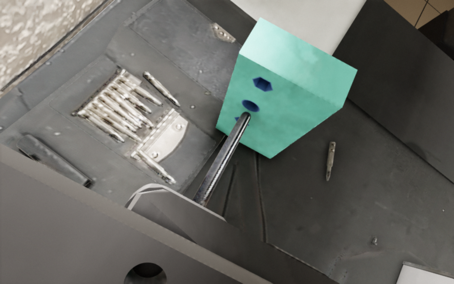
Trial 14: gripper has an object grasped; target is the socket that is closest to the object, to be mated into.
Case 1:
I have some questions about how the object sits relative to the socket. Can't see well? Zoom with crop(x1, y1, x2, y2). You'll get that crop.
crop(190, 70, 290, 170)
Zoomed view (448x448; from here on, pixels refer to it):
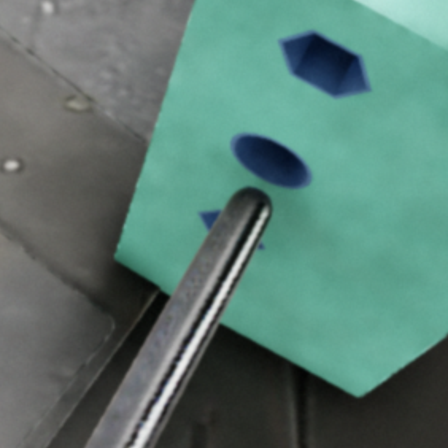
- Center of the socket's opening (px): (270, 161)
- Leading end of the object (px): (260, 190)
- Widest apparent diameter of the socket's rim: 81 px
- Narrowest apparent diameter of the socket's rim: 37 px
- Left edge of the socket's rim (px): (234, 142)
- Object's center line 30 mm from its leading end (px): (137, 414)
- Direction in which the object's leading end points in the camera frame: [0.47, -0.85, 0.25]
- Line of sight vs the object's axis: 68°
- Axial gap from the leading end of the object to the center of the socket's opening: 0.18 cm
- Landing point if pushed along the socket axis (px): (267, 177)

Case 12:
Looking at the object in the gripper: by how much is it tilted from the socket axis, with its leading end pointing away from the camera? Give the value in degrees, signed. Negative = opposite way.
-4

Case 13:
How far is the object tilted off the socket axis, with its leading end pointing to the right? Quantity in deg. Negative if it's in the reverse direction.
0

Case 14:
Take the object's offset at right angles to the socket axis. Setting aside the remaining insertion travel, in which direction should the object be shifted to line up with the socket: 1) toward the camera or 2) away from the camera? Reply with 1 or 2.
1

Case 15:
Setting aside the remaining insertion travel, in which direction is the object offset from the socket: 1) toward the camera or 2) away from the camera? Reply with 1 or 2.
2
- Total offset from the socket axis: 0.42 cm
